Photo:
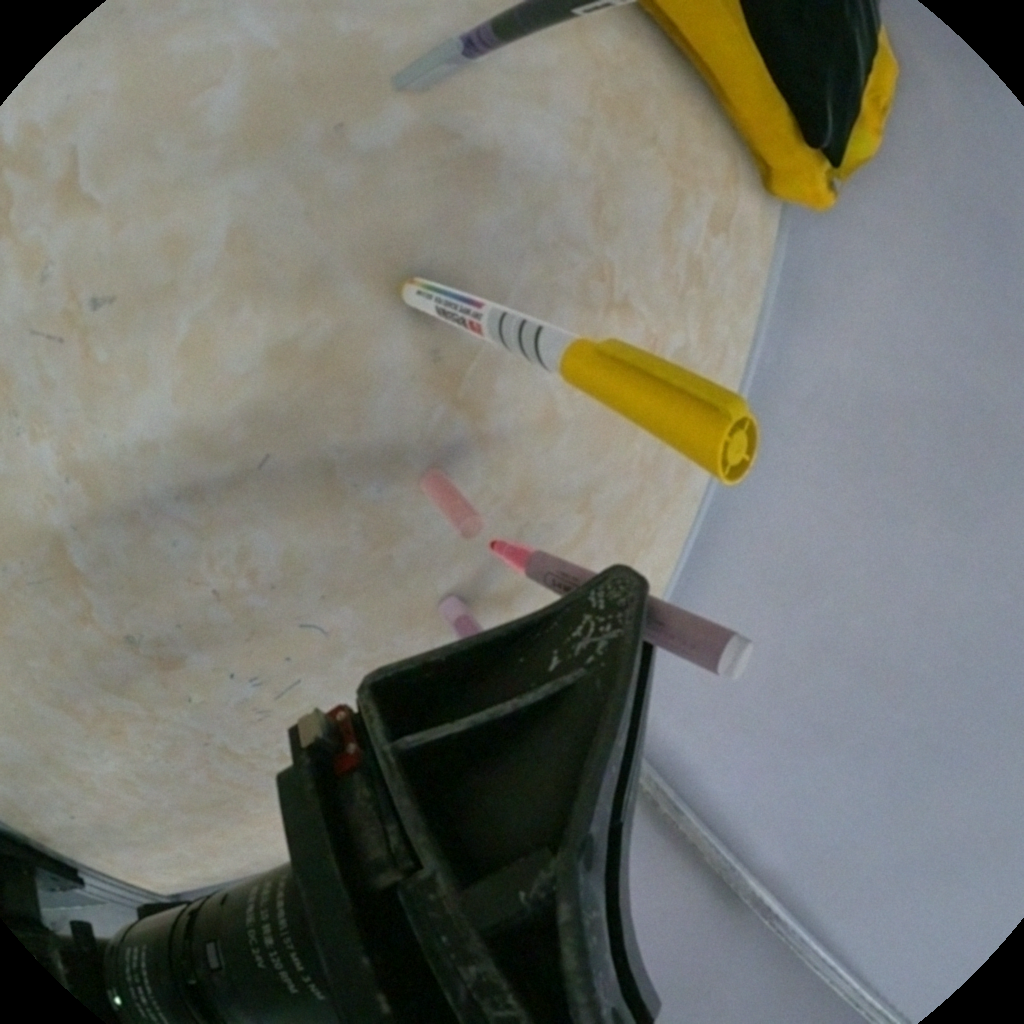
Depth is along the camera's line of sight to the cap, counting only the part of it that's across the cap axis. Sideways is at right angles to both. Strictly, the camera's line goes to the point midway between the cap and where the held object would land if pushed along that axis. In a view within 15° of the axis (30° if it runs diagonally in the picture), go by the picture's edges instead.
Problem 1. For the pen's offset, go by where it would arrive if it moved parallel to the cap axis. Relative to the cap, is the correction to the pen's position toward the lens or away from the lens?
Away from the lens

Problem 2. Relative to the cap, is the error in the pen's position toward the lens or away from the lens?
Toward the lens

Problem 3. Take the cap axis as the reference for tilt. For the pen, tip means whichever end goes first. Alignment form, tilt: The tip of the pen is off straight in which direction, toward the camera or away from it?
The tip is off straight by 11° away from the camera.

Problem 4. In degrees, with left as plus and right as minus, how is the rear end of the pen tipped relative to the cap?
-15°

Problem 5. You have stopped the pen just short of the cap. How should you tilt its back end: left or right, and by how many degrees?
Left, 15°
